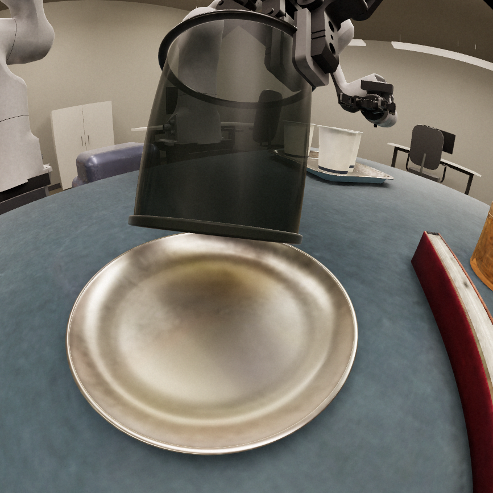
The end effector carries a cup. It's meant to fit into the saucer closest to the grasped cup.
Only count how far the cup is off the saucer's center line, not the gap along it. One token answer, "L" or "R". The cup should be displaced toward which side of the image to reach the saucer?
L
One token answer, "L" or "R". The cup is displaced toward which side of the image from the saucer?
R
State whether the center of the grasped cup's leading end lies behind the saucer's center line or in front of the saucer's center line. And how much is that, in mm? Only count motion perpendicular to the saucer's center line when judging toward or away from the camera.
Behind, 21.5 mm
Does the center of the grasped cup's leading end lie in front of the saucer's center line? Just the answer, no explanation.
No
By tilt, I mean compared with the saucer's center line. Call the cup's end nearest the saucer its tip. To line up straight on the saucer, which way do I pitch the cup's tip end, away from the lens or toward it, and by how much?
Away from the lens, 26°
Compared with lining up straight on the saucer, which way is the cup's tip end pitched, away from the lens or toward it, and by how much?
Toward the lens, 26°
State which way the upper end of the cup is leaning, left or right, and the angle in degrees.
Right, 8 degrees
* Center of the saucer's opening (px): (207, 297)
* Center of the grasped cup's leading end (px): (214, 233)
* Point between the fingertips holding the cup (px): (300, 67)
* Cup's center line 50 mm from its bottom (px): (227, 137)
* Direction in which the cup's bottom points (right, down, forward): [-0.12, 0.99, 0.08]
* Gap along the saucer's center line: 22.3 mm
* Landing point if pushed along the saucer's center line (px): (215, 270)
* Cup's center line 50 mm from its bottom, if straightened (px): (214, 129)
